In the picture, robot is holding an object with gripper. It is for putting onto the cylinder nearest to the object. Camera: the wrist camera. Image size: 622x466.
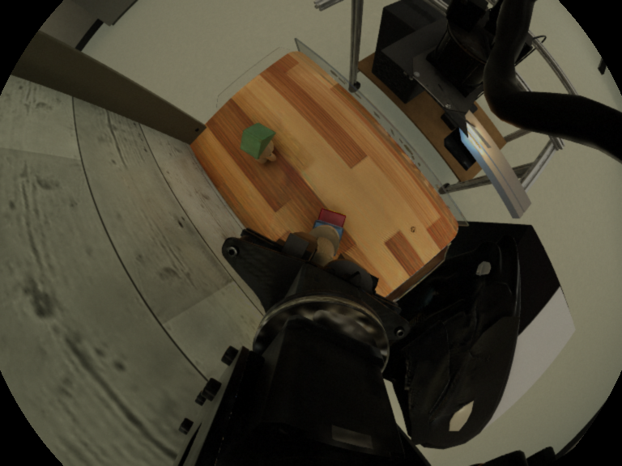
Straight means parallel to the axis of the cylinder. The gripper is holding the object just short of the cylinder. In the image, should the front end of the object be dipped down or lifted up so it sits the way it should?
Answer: down
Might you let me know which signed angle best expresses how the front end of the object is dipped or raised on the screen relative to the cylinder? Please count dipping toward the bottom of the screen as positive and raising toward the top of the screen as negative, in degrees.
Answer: -4°
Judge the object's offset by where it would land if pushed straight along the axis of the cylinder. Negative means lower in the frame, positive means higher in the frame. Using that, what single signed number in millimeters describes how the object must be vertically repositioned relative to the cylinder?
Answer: +6.8 mm
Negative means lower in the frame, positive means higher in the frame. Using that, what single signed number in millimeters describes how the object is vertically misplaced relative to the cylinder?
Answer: -6.8 mm
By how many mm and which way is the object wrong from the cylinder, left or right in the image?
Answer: 1.9 mm left
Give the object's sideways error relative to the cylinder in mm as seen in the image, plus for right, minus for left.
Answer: -1.9 mm
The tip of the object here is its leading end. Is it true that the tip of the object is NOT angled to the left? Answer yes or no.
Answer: no
